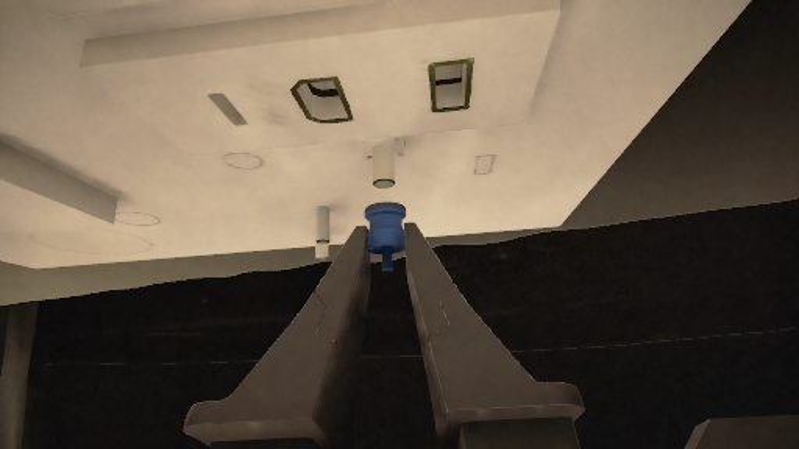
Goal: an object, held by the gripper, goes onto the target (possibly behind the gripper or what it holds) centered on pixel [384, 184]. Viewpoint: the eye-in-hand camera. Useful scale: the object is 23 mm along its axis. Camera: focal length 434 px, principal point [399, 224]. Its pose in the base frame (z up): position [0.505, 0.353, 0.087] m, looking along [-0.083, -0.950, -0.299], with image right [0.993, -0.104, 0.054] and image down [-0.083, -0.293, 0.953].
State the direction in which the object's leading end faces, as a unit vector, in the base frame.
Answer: [0.00, -0.01, -1.00]
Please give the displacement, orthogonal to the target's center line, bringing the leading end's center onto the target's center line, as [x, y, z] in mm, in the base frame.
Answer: [-0.8, -7.3, 0.0]
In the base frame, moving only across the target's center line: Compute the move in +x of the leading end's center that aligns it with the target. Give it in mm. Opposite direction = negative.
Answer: -0.8
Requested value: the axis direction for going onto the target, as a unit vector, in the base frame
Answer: [0.00, 0.00, -1.00]
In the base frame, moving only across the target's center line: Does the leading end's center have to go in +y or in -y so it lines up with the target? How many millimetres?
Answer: -y, 7.3 mm
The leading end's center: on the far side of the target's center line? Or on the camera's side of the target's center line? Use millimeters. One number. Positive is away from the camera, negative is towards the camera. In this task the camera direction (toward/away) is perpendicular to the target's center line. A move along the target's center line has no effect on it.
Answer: -7.3
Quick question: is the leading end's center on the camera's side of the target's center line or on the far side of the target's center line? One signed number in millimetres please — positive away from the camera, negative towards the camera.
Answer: -7.3
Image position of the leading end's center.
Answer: [385, 208]
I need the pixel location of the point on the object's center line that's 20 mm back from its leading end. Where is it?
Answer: [387, 263]
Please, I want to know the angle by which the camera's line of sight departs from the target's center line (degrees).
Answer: 67 degrees
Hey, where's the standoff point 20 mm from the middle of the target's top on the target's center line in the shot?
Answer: [386, 234]
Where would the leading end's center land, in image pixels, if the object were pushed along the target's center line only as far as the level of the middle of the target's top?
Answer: [383, 176]
